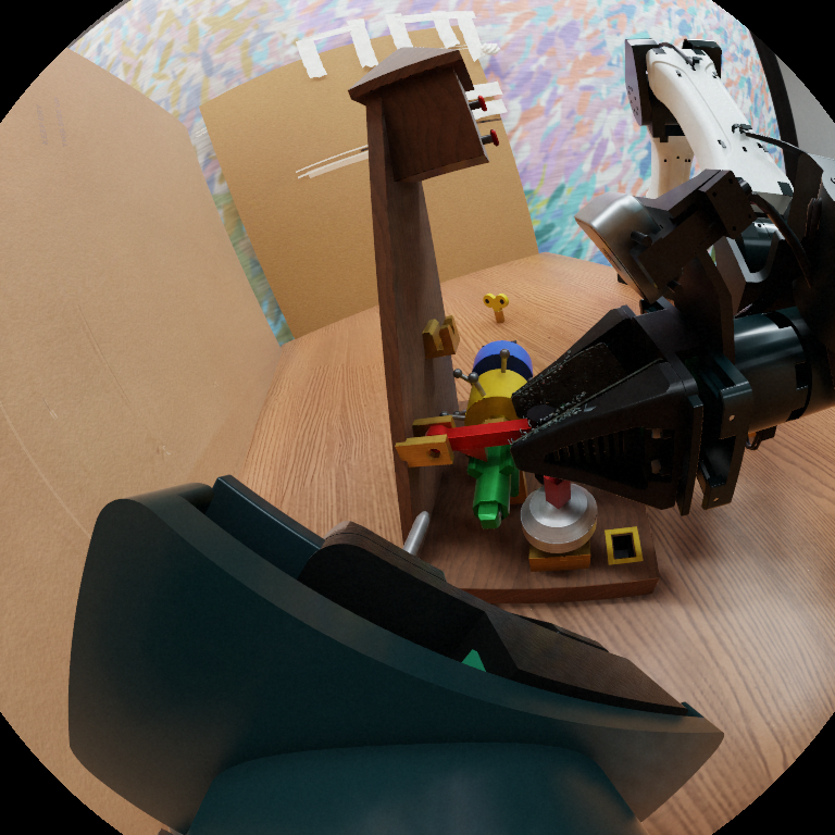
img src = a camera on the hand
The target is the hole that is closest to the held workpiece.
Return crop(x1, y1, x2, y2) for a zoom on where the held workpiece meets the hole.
crop(330, 400, 500, 570)
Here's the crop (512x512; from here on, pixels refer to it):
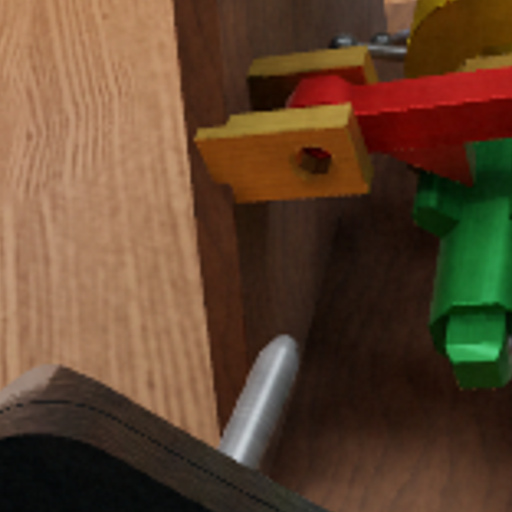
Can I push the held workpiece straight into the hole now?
Not yet. Swing the held workpiece's rear end 6 degrees right, pivoting on its leading end. Move the held workpiece 3 mm left and 3 mm away from the camera. Then guide it straight in.
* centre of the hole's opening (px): [313, 164]
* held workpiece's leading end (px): [287, 340]
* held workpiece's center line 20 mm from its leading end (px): [240, 452]
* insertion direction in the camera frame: [0.23, -0.60, 0.77]
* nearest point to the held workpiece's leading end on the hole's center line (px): [260, 345]
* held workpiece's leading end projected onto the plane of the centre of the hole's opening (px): [336, 157]
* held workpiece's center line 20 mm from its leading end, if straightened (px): [254, 456]
